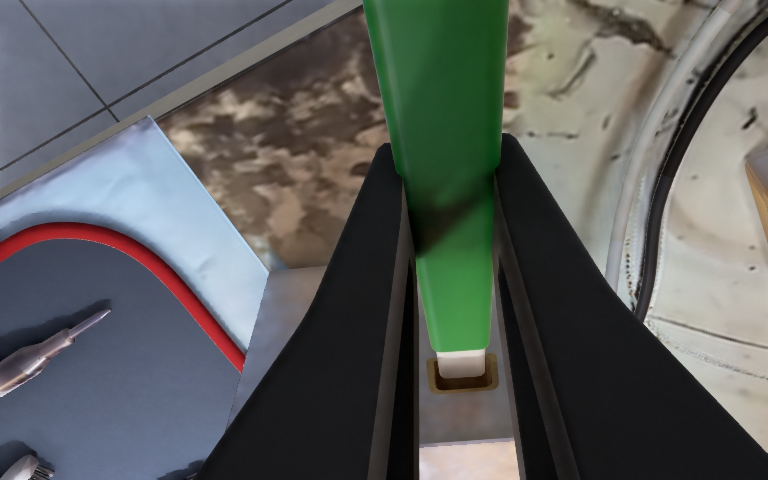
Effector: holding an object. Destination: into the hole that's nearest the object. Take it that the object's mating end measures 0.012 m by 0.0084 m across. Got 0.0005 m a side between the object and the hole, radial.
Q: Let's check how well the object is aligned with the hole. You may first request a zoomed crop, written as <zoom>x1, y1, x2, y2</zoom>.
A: <zoom>280, 160, 590, 470</zoom>
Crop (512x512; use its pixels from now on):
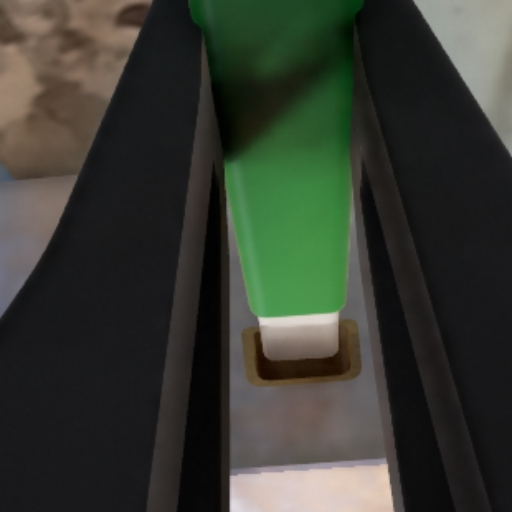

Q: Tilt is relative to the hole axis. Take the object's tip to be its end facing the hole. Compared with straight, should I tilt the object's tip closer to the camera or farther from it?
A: Closer to the camera.

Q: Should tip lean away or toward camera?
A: toward

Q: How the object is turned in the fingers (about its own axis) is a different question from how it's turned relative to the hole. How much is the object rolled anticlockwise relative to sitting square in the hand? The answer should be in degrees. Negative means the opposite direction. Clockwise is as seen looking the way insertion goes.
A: +0.9

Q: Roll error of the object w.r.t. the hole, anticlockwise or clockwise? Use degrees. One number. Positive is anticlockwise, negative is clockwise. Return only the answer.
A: -0.5

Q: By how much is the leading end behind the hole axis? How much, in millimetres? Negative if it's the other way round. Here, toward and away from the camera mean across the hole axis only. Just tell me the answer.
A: +0.1

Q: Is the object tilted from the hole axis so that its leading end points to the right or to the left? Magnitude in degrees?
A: 0.4° left
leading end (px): x=299, y=336
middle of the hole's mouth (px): x=301, y=352
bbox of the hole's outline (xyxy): [252, 325, 350, 380]
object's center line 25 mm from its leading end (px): x=293, y=259
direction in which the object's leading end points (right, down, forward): [0.12, 0.50, 0.86]
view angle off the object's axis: 19.9°
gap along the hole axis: 2.8 mm
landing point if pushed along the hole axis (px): x=301, y=352
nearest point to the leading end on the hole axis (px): x=300, y=336
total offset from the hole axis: 0.1 mm
